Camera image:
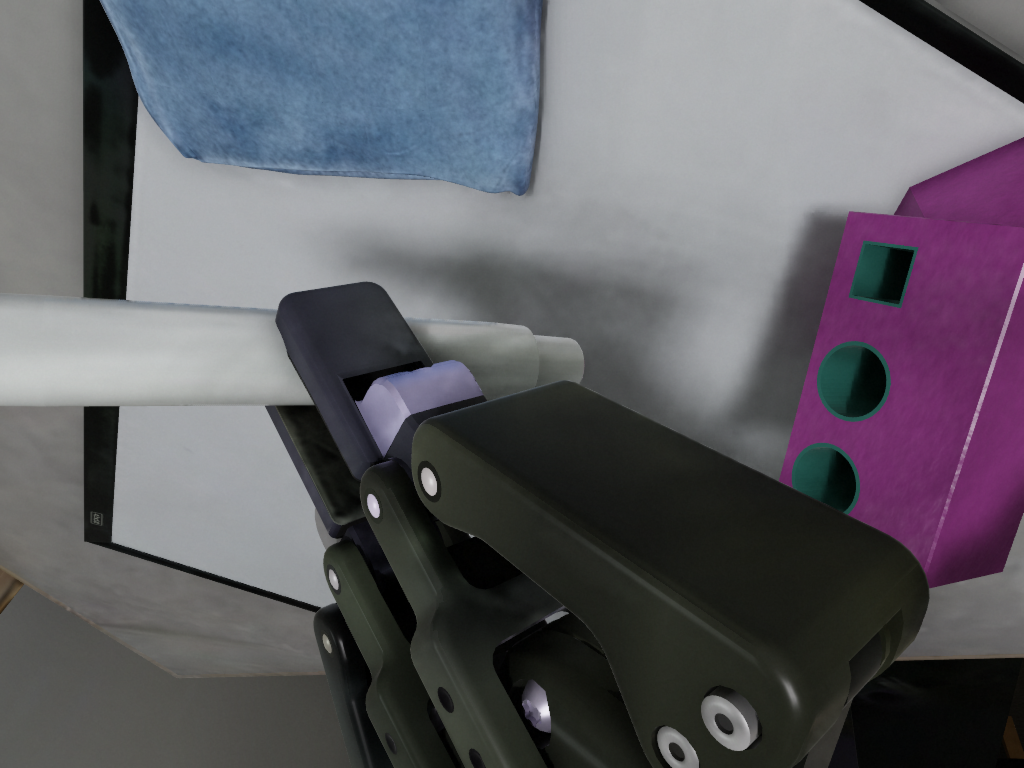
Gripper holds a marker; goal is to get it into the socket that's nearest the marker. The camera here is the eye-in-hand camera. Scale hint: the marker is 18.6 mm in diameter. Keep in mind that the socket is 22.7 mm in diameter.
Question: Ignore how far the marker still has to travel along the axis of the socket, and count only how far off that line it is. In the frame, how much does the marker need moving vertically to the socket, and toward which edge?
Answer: 2 mm, toward the bottom edge
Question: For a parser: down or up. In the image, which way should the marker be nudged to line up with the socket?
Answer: down
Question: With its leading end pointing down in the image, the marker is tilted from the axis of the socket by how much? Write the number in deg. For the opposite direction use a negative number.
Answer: 0
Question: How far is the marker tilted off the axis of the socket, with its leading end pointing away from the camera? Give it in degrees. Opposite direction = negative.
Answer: -1
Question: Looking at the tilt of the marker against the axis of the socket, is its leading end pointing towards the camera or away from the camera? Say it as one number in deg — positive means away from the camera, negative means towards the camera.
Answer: -1
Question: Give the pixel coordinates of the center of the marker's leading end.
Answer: [570, 365]
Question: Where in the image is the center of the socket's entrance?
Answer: [851, 381]
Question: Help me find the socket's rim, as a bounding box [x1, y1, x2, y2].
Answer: [820, 345, 886, 417]
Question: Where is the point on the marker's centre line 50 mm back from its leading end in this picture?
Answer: [368, 360]
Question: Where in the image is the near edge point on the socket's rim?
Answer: [886, 382]
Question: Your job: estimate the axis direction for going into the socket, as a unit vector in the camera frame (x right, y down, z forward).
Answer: [0.87, 0.01, 0.49]
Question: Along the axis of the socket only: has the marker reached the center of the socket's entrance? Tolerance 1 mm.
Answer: No
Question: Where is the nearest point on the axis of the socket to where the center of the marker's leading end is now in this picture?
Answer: [570, 375]
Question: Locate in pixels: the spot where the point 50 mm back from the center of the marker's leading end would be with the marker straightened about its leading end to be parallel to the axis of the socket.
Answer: [368, 359]
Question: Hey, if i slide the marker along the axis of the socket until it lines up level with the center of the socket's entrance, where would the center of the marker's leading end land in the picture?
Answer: [852, 374]
